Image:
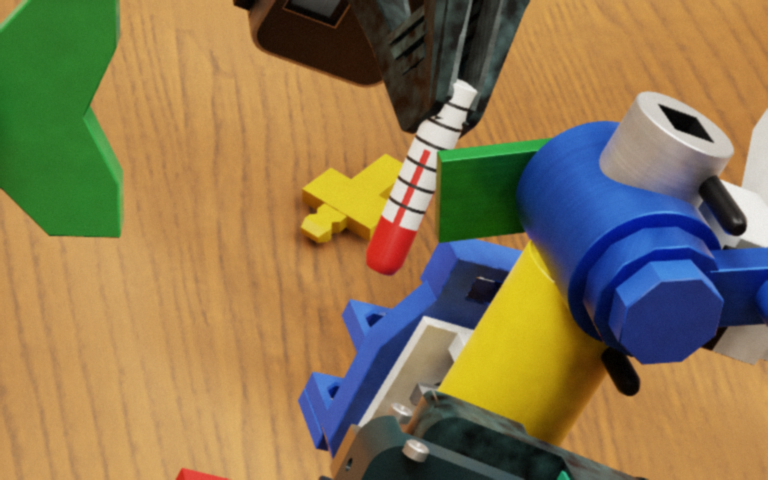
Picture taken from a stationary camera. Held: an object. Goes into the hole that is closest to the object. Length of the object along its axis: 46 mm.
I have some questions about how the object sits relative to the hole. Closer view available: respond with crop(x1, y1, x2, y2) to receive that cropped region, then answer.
crop(240, 100, 520, 380)
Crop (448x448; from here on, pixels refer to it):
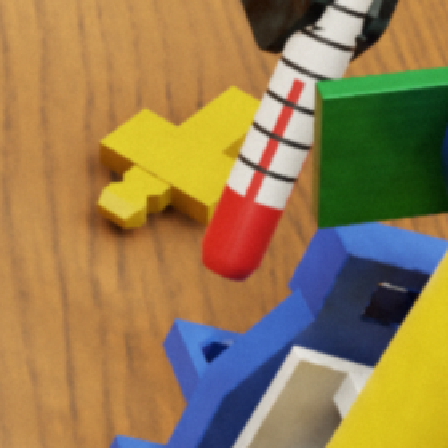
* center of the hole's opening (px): [236, 361]
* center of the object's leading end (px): [222, 271]
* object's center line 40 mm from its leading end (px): [335, 12]
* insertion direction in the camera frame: [-0.43, 0.80, 0.42]
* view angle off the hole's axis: 63 deg
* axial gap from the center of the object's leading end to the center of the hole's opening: 9.8 mm
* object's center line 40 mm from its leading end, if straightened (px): [349, 37]
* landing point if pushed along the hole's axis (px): [193, 327]
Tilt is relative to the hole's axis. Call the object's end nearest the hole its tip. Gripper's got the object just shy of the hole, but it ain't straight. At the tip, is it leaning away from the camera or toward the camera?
Toward
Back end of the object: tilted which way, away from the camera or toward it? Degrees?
Away from the camera, 13°
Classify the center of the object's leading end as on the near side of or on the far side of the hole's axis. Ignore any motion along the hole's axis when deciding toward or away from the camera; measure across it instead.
far side
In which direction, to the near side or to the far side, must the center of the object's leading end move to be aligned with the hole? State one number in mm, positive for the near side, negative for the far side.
3.0
